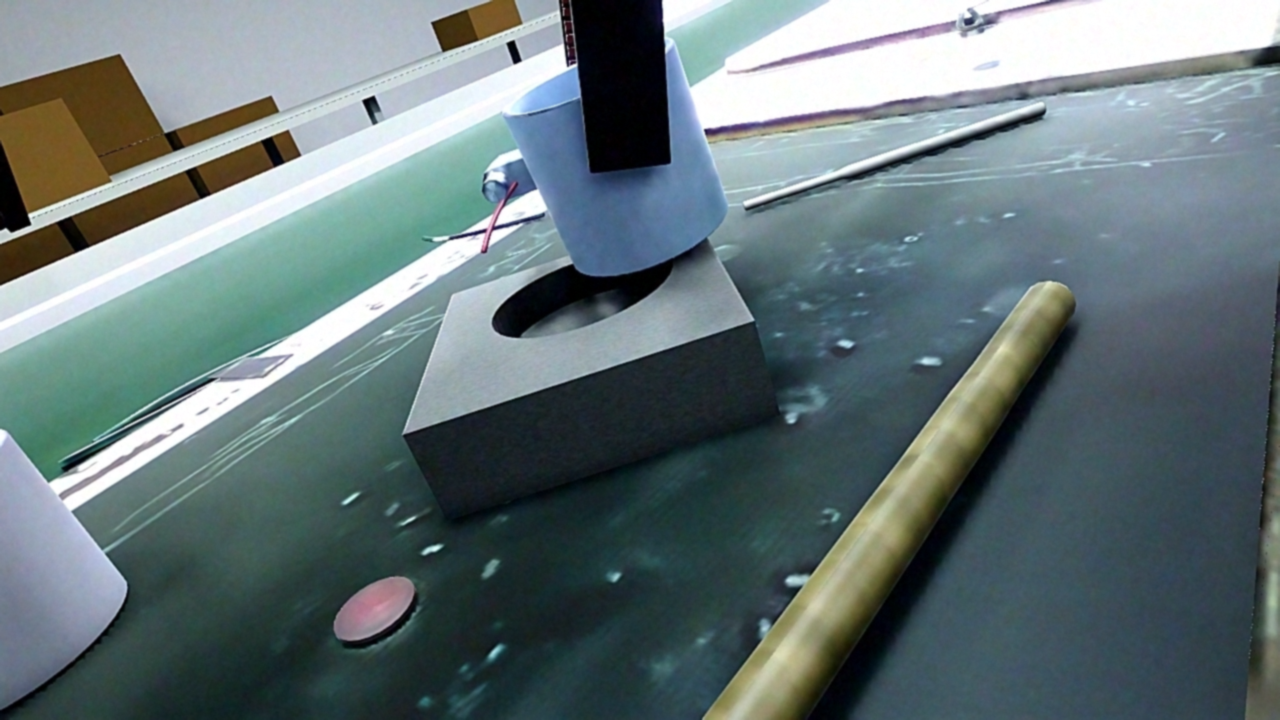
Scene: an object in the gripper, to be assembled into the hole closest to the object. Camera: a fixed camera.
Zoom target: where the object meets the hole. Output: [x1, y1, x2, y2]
[430, 0, 960, 530]
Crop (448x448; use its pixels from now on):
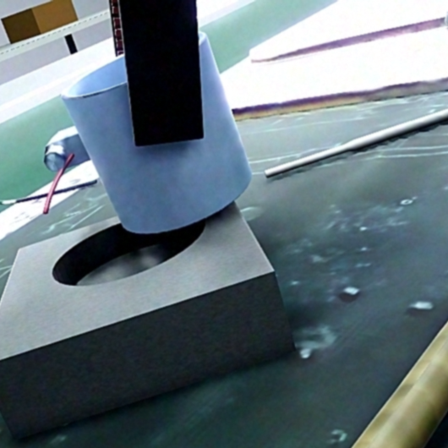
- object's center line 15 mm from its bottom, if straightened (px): [174, 161]
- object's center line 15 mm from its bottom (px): [172, 163]
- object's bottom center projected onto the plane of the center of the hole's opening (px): [188, 205]
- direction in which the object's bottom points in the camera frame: [0.36, 0.80, 0.49]
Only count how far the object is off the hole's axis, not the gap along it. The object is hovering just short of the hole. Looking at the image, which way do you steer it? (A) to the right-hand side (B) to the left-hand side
B
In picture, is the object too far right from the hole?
Yes
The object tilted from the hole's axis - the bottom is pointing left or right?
right
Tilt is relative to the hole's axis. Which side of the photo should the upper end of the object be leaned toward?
The right.
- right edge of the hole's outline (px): [204, 219]
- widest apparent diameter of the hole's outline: 161 px
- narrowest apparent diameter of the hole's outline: 54 px
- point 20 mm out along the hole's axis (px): [109, 196]
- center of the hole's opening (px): [128, 245]
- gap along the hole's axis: 3.8 mm
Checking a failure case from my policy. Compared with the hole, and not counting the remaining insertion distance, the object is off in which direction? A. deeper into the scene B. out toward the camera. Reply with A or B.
A
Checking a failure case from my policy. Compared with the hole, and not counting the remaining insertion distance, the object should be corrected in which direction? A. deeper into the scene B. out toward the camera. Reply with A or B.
B
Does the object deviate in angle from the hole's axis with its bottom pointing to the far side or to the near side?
far side
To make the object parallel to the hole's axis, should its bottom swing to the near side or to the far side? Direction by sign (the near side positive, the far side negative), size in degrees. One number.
+4
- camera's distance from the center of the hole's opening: 25.6 cm
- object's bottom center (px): [185, 197]
